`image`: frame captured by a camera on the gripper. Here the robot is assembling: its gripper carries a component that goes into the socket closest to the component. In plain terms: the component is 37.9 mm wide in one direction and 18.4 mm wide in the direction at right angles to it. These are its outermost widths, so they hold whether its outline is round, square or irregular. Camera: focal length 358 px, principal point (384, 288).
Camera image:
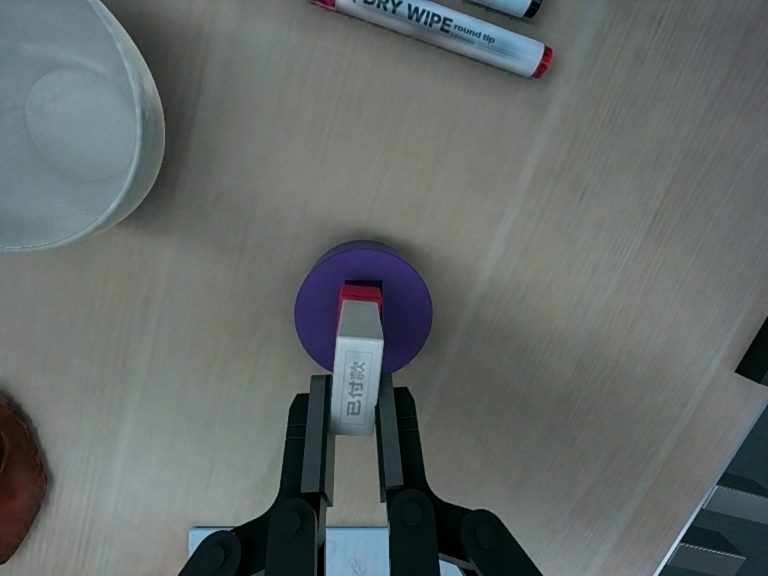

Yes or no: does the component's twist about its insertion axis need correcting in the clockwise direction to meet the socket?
No
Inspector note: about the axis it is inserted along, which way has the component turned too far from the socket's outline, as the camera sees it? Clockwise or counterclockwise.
clockwise
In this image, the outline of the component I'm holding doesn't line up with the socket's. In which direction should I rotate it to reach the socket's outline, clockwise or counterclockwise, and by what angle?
Counterclockwise, 6°.
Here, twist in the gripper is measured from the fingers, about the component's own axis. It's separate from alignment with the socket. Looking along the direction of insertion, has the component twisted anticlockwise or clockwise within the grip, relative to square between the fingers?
clockwise
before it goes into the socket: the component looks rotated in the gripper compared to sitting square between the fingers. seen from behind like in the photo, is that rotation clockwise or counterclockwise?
clockwise
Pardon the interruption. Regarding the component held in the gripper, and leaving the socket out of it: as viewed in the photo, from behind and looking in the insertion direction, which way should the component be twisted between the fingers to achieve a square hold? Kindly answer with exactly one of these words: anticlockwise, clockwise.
anticlockwise
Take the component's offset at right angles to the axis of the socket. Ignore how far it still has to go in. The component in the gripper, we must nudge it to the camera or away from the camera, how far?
Away from the camera, 2 mm.
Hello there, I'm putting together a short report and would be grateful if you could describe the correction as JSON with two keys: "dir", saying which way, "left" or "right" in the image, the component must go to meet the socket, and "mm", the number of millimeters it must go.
{"dir": "right", "mm": 4}
